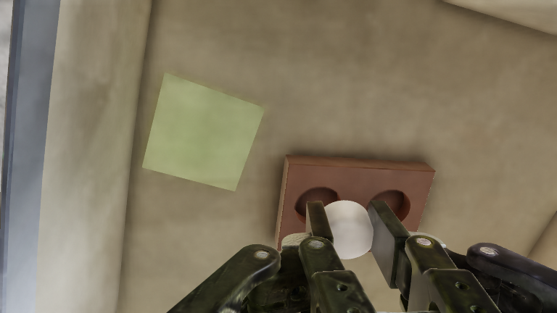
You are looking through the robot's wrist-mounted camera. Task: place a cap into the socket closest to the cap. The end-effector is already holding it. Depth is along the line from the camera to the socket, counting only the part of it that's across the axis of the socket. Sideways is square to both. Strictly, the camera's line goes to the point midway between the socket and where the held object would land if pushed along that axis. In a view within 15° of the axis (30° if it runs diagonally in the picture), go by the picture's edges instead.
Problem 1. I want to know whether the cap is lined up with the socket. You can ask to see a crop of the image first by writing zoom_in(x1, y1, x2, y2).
zoom_in(260, 140, 390, 270)
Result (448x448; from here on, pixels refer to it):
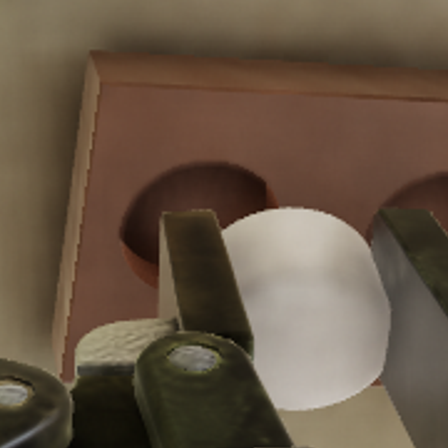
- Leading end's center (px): (285, 279)
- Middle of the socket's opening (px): (201, 230)
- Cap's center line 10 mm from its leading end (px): (297, 325)
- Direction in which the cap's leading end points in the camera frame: [0.01, -0.45, 0.89]
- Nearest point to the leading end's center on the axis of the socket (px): (246, 334)
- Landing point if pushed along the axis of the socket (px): (234, 181)

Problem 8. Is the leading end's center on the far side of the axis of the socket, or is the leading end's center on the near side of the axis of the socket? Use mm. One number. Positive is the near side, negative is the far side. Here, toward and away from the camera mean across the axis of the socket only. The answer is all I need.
5.8

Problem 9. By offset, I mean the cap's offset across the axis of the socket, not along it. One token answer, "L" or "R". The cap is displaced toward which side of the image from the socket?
R

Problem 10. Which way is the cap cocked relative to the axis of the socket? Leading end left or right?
Right

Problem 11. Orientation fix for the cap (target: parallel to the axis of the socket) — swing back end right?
Yes
